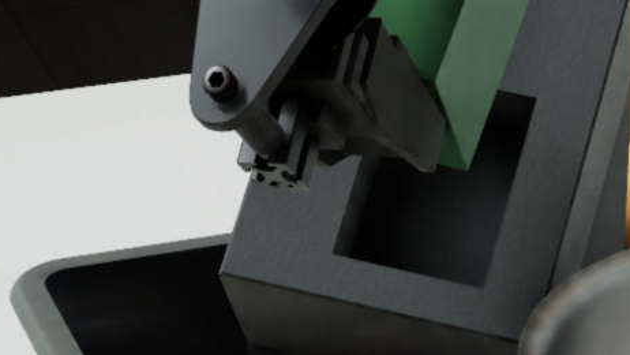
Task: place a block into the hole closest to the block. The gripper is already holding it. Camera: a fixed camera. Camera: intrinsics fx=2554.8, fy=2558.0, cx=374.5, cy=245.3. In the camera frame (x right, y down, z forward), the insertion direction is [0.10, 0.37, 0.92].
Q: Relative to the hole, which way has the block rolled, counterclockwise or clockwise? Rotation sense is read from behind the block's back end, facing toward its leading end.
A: clockwise

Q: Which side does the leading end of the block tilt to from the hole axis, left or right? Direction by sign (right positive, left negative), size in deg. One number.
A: 5

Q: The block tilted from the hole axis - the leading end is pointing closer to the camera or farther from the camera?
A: closer

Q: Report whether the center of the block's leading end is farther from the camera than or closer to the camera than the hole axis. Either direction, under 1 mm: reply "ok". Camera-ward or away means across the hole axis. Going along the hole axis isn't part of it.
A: farther

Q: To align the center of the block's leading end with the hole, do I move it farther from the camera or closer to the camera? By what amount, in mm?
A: closer, 10 mm

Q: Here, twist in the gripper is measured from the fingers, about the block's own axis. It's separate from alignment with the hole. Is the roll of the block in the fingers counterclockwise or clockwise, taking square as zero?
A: clockwise

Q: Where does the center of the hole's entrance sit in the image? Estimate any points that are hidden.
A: [435, 175]

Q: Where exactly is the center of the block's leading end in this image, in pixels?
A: [434, 70]

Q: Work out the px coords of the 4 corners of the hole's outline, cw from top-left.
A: [389, 66], [537, 97], [483, 288], [331, 254]

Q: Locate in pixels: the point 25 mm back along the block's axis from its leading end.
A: [411, 7]

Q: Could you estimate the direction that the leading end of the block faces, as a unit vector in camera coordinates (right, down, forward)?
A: [0.19, 0.39, 0.90]

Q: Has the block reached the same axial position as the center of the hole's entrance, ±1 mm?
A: no

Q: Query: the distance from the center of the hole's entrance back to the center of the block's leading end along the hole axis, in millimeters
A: 25 mm

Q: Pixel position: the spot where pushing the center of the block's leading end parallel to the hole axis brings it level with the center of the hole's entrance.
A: [444, 125]
